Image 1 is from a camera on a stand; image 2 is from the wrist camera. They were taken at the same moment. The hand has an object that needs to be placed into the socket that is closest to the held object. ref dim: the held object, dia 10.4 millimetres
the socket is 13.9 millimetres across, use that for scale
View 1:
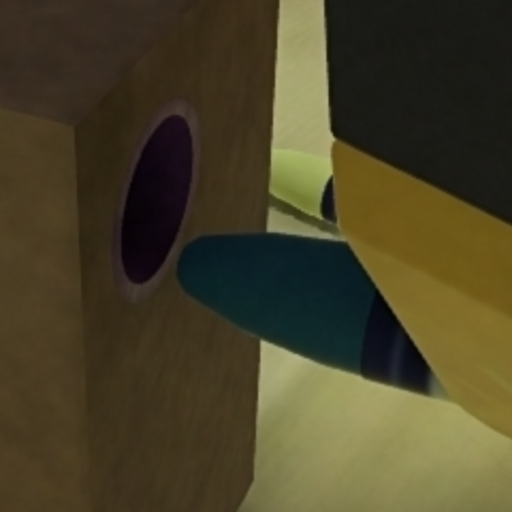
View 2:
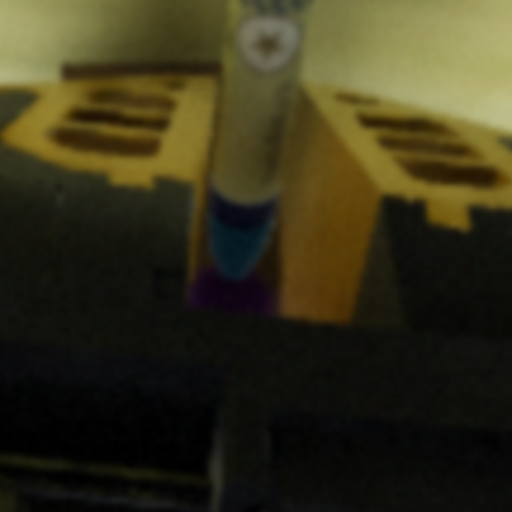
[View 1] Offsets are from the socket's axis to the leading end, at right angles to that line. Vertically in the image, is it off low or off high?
Low
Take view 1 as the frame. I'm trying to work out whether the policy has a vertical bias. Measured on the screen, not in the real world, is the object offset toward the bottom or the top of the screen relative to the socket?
Bottom
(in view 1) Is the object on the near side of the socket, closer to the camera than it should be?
No
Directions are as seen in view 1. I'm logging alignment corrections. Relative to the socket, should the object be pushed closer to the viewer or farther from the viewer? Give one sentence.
It should be pushed closer to the viewer.
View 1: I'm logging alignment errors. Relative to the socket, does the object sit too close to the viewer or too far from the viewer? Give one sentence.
It sits too far from the viewer.
